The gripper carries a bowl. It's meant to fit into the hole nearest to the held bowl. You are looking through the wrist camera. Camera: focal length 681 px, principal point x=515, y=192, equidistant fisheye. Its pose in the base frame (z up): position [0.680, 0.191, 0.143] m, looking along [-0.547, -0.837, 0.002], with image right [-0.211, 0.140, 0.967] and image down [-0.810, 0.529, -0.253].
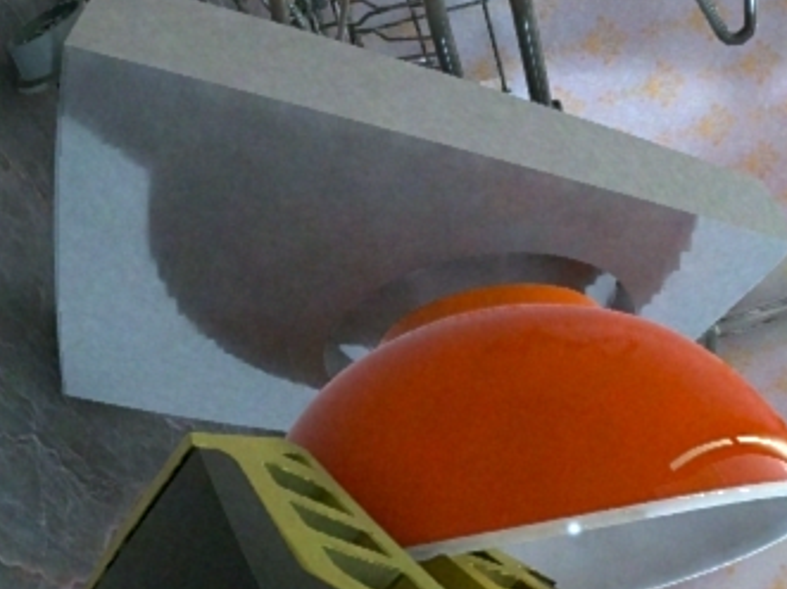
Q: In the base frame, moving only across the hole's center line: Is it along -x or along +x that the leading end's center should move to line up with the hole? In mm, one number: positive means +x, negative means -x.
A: -23.1

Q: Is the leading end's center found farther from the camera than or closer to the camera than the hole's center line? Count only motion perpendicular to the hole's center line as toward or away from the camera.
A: closer

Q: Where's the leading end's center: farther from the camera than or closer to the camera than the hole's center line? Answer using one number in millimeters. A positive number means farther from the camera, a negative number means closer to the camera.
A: -24.2

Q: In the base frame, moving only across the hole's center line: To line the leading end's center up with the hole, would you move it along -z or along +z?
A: -z

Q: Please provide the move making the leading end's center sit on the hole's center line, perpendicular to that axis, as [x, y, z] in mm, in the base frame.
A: [-23.1, -5.6, -5.5]

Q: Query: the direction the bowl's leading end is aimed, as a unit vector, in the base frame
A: [0.29, -0.96, 0.02]

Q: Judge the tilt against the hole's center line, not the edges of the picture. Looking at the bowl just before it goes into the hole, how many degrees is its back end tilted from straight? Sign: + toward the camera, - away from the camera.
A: -3°

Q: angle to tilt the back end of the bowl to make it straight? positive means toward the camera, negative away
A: +3°

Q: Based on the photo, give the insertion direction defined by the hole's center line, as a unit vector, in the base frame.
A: [0.23, -0.97, 0.00]
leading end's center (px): x=493, y=346
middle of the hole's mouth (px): x=483, y=353
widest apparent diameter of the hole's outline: 314 px
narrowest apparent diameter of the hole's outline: 164 px
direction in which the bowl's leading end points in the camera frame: [-0.17, -0.74, 0.65]
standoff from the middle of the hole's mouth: 12.9 mm
